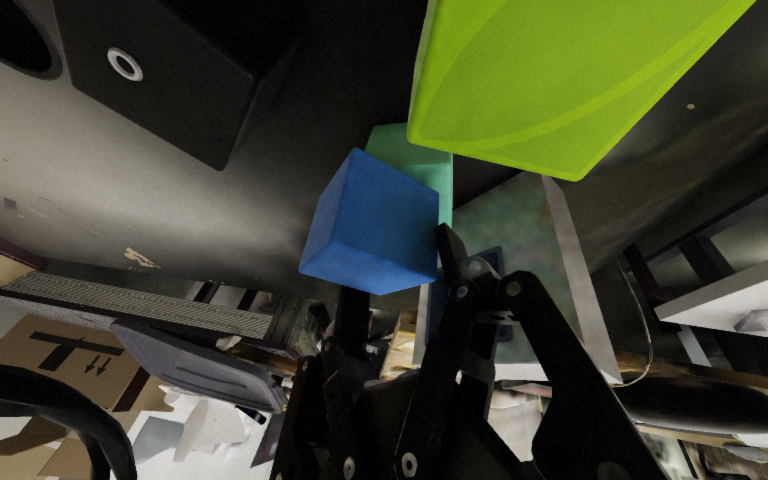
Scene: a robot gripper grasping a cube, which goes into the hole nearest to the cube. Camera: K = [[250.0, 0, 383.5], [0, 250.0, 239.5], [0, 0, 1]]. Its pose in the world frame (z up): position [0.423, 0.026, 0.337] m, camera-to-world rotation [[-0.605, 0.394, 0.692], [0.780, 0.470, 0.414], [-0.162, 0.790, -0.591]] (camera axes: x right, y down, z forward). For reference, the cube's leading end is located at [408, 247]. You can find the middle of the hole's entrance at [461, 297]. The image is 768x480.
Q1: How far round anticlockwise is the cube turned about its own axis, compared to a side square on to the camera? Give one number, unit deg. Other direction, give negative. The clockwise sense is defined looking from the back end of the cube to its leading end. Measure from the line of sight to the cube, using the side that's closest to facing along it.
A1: 28
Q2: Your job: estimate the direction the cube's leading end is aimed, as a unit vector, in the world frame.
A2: [-0.10, 0.99, -0.12]
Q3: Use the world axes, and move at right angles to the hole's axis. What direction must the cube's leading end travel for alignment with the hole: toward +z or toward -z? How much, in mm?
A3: +z, 8.6 mm
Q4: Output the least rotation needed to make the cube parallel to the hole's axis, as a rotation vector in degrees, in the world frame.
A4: [7, 0, -6]
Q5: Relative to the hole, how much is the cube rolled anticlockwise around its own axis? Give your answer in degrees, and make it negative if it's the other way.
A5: -6
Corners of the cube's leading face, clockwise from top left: [389, 226], [442, 191], [438, 281], [379, 296]
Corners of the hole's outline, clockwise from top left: [432, 273], [498, 249], [506, 335], [426, 343]
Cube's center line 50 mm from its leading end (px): [335, 219]
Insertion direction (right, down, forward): [0.78, 0.47, 0.41]
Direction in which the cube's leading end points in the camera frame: [0.85, 0.33, 0.41]
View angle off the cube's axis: 60°
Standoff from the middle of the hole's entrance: 59.8 mm
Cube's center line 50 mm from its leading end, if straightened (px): [342, 206]
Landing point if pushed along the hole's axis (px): [468, 284]
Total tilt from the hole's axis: 9°
